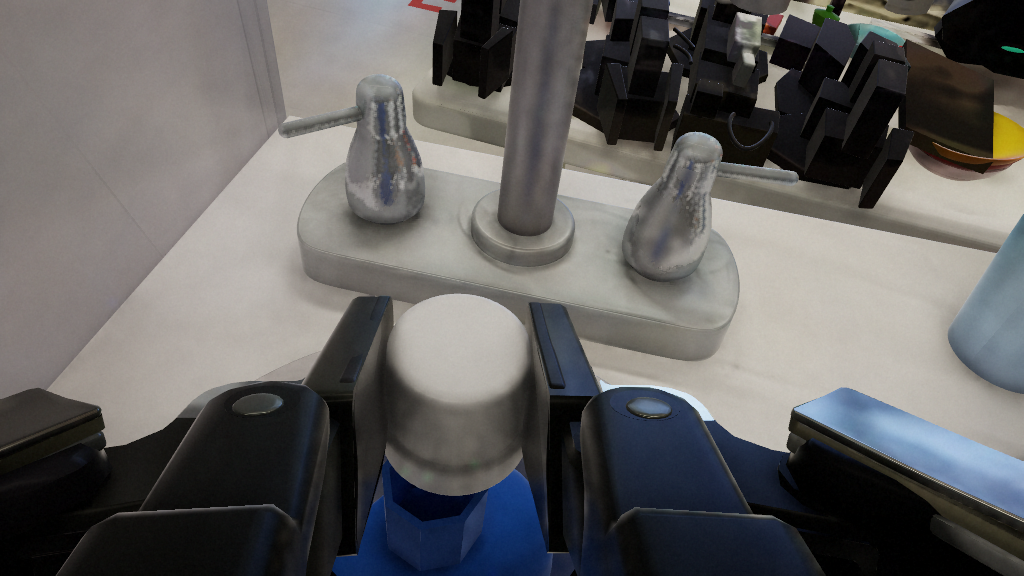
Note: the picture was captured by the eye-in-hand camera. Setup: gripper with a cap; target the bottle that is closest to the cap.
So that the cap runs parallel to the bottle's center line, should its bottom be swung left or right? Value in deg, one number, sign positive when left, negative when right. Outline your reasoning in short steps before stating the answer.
Bottom at (455, 427)
20 mm back along its center line: (459, 355)
If it were straight, that would be at (460, 354)
The difference has a component of 0.3 px left
At about 6.69 px/mm, that's 0.3 / 6.69 = 0.0 mm
Its top leans asin(0.0 / 20) = 0° that way
Answer: 0

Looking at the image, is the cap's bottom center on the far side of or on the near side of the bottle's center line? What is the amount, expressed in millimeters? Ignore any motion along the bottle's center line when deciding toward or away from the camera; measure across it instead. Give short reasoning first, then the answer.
Bottom at (455, 427), bottle at (434, 477)
Gap along the axis ≈ 14.2 mm
Pushed straight on, it lands at (452, 468)
Its miss has a component of 9.2 px to the far side
Scale that way ≈ 4.91 px/mm
Offset = 9.2 / 4.91 = 1.9 mm
Answer: Far side, 1.9 mm

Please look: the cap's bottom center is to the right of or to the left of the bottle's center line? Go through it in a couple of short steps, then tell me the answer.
Bottom at (455, 427), bottle at (434, 477)
Gap along the axis ≈ 14.2 mm
Pushed straight on, it lands at (452, 468)
Its miss has a component of 17.8 px right
Scale that way ≈ 5.39 px/mm
Offset = 17.8 / 5.39 = 3.3 mm
Answer: Right

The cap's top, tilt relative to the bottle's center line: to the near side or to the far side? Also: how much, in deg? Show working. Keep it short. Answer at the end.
If it were straight, the cap would be seen about 32° from end-on
It's seen about 32° from end-on
Its top leans 32 - 32 = 0°
Answer: 0°
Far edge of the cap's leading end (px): (457, 367)
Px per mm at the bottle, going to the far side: 5.0
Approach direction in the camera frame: [-0.10, 0.70, 0.71]
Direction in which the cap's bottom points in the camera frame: [-0.10, 0.69, 0.72]
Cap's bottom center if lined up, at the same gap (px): (435, 436)
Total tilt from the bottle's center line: 1°
